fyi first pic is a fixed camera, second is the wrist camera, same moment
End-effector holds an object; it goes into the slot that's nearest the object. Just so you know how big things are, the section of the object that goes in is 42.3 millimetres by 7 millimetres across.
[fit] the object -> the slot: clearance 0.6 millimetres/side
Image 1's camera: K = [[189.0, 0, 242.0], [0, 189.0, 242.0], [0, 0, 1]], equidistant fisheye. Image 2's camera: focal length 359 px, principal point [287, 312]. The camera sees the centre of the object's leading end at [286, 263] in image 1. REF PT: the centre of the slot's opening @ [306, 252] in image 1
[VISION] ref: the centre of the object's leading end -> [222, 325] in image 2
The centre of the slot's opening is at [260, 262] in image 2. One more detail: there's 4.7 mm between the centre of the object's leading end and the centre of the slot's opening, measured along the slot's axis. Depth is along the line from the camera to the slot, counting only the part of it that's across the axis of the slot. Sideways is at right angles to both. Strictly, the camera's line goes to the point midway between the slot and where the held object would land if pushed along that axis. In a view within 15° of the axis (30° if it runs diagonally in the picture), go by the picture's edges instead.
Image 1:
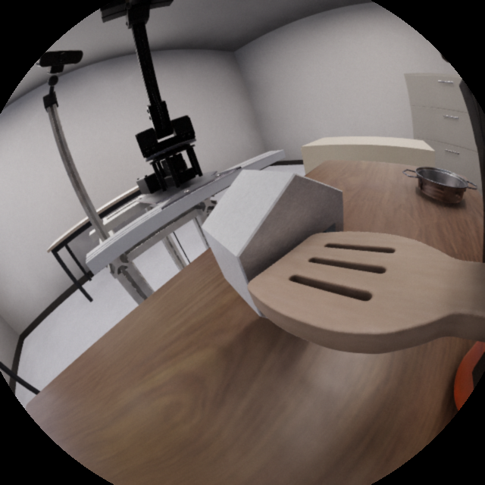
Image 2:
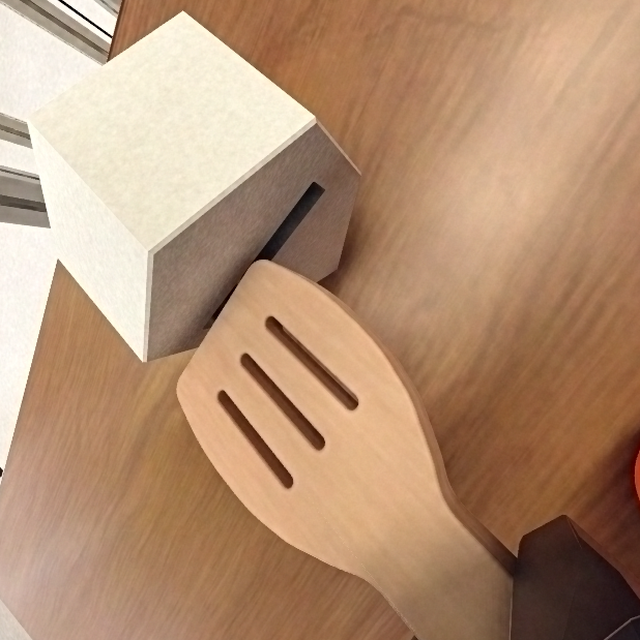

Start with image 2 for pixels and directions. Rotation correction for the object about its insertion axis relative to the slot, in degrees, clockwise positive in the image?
-4

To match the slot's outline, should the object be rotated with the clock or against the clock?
against

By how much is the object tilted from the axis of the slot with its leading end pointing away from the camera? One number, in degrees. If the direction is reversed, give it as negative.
16

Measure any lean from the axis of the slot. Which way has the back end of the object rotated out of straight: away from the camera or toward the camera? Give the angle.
Toward the camera, 16°
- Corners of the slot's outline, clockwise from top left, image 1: [266, 273], [335, 222], [335, 236], [270, 287]
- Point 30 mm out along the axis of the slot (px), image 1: [367, 284]
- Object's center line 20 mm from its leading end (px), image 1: [334, 273]
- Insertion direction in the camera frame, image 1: [-0.50, -0.34, 0.80]
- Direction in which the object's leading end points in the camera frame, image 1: [-0.52, -0.06, 0.85]
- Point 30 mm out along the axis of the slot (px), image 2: [353, 354]
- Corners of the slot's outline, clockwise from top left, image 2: [313, 181], [325, 189], [220, 325], [201, 329]
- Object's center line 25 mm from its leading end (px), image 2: [292, 403]
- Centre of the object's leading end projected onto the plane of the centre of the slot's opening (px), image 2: [209, 311]
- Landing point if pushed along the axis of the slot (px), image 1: [278, 258]

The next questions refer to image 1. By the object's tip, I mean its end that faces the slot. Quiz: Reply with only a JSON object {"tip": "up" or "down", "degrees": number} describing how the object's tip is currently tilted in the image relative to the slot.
{"tip": "down", "degrees": 15}

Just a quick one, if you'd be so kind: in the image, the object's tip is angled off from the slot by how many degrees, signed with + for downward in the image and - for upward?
+15°
